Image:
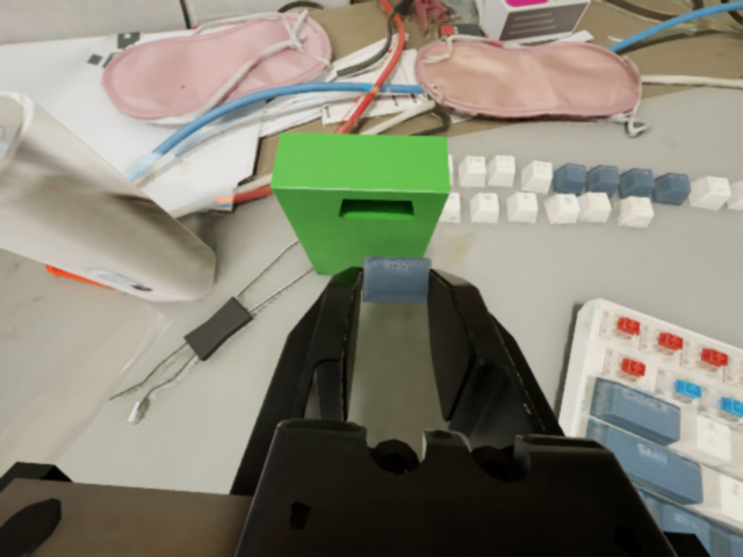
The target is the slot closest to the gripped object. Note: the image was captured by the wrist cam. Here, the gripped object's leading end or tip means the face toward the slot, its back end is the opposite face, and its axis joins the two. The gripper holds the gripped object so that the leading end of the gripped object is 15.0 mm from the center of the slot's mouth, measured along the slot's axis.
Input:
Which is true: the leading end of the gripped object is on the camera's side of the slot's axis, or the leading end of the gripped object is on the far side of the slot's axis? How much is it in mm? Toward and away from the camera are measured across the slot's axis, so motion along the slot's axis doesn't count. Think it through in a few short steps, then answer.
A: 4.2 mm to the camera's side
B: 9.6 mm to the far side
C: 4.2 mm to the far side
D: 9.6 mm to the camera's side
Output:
Leading end at [398, 256], slot at [376, 209]
Gap along the axis ≈ 15.0 mm
Pushed straight in, it lands at [398, 223]
Its miss has a component of 13.4 px away from the camera
Scale that way ≈ 1.4 px/mm
Offset = 13.4 / 1.4 = 9.6 mm
Answer: B

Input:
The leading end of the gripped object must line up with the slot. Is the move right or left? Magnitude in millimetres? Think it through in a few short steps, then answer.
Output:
Leading end at [398, 256], slot at [376, 209]
Gap along the axis ≈ 15.0 mm
Pushed straight in, it lands at [398, 223]
Its miss has a component of 21.7 px right
Scale that way ≈ 2.54 px/mm
Offset = 21.7 / 2.54 = 8.5 mm
Answer: left, 8.5 mm

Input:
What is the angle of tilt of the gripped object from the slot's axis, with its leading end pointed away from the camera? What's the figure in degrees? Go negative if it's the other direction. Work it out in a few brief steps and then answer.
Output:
Leading end at [398, 256]
10 mm back along its center line: [397, 282]
If it were straight, that would be at [398, 280]
The difference has a component of 2.7 px away from the camera
At about 0.87 px/mm, that's 2.7 / 0.87 = 3.1 mm
Its back end leans asin(3.1 / 10) = 18° that way, so its leading end points towards the camera
Answer: -18
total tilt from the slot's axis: 18°
